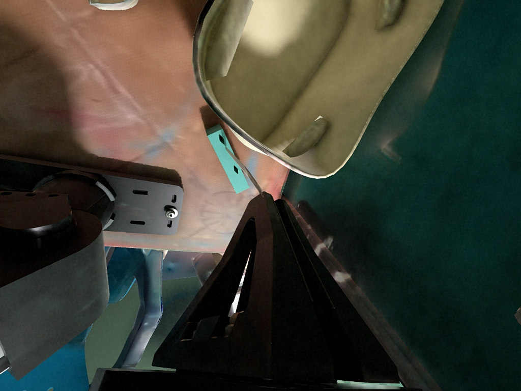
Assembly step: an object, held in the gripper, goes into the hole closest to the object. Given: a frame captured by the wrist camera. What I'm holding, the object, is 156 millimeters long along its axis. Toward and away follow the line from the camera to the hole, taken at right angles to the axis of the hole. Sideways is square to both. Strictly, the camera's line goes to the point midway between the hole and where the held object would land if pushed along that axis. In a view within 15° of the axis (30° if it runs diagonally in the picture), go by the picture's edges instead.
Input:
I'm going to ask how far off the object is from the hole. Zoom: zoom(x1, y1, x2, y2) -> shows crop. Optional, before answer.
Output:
zoom(180, 90, 280, 190)
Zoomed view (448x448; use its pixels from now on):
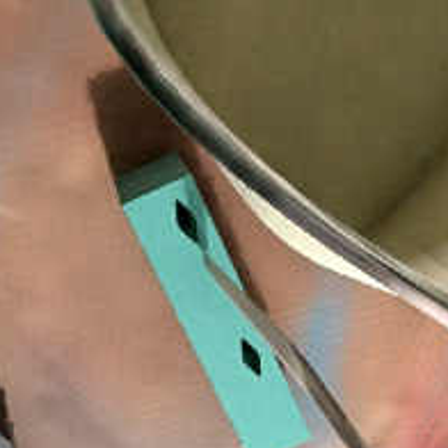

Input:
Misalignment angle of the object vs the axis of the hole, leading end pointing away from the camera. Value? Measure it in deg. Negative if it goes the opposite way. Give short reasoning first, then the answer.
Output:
If it were straight, the object would be seen about 16° from end-on
It's seen about 13° from end-on
Its tail end leans 16 - 13 = 3° toward the camera, so its leading end points away from the camera
Final answer: 3

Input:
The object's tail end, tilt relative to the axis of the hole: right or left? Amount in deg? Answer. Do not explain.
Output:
Right, 2 degrees

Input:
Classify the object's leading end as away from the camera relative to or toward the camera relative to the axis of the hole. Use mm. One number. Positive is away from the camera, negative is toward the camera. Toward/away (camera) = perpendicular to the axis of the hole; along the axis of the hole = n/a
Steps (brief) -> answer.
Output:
Leading end at x=208, y=263, hole at x=186, y=222
Gap along the axis ≈ 4.1 mm
Pushed straight in, it lands at x=205, y=259
Its miss has a component of 41.4 px away from the camera
Scale that way ≈ 4.26 px/mm
Offset = 41.4 / 4.26 = 9.7 mm
Final answer: 9.7
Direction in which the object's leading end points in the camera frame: [-0.28, -0.37, 0.89]
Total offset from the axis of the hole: 9.7 mm
